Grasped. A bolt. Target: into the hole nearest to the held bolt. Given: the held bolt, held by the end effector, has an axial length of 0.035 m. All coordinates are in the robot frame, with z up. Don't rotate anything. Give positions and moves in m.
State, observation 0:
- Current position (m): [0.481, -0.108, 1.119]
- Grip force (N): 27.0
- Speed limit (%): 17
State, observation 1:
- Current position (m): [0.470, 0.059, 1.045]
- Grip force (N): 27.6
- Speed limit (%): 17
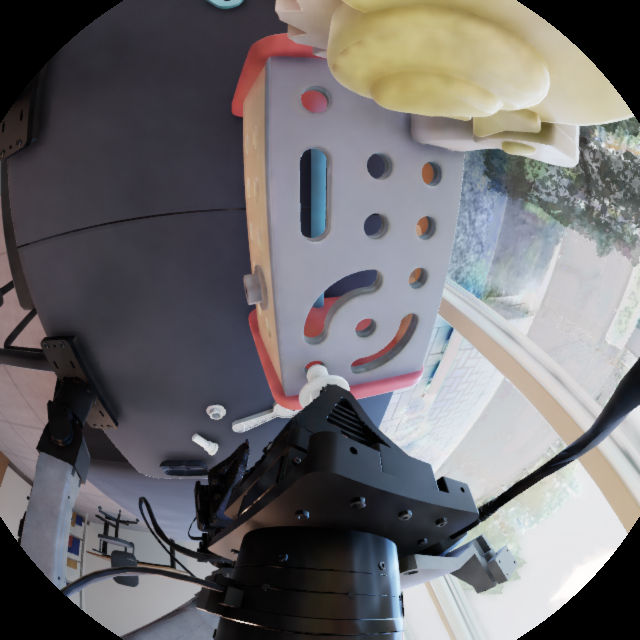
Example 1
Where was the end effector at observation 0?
[0.481, -0.108, 1.119]
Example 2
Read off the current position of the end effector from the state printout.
[0.470, 0.059, 1.045]
